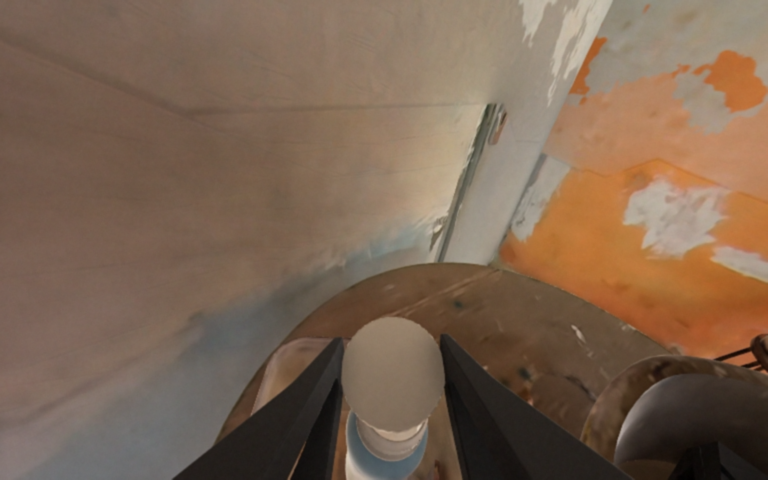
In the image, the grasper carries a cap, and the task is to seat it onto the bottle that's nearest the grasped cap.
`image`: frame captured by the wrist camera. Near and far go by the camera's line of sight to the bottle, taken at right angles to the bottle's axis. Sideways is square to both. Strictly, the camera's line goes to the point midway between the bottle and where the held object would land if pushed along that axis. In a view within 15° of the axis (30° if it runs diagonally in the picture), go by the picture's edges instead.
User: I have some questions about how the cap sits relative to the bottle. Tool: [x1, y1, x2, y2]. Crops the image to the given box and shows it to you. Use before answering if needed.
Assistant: [330, 290, 520, 480]
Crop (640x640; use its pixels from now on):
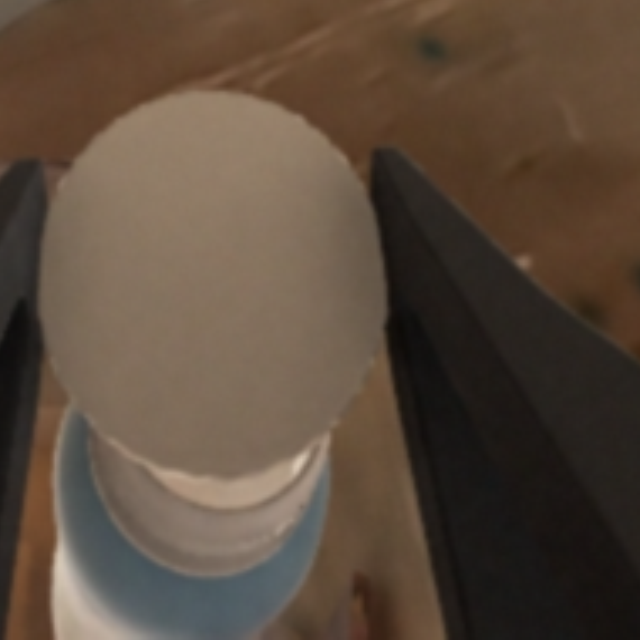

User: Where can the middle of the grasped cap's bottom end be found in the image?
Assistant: [212, 283]

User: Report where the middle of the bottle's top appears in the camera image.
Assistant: [220, 379]

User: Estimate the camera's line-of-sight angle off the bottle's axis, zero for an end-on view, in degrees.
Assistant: 21 degrees

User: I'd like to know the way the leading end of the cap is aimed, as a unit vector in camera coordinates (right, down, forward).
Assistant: [0.05, 0.62, 0.78]

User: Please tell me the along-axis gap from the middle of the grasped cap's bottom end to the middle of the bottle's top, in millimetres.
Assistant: 33 mm

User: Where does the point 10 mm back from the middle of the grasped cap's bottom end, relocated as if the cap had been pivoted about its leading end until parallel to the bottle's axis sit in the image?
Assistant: [223, 245]

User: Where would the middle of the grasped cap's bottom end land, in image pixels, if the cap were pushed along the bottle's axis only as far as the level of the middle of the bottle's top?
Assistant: [183, 385]

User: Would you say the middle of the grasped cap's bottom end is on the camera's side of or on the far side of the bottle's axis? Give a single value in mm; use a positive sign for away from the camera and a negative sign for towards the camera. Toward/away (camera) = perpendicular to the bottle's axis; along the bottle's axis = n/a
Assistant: -3

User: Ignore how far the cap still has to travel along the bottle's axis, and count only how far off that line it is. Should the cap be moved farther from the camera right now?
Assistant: Yes

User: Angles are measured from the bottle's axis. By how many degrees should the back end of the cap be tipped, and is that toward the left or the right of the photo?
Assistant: 4°, toward the right.

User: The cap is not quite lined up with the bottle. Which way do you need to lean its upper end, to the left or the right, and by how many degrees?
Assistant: To the right, 4°

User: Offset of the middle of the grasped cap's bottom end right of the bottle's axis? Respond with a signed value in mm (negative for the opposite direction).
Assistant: -5

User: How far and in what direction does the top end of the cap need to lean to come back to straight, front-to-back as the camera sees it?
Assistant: 16° away from the camera

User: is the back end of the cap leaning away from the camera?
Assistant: no
